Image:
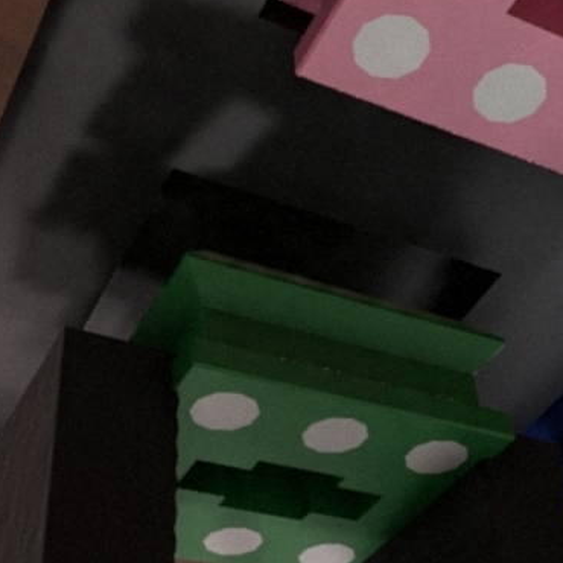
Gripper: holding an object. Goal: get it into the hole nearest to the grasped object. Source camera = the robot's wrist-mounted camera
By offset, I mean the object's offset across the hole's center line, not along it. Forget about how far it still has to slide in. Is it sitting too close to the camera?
Yes

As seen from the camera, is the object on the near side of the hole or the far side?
near

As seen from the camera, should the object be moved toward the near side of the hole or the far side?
far

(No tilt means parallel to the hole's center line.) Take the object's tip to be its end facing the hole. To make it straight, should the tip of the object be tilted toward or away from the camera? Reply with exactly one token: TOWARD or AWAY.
AWAY
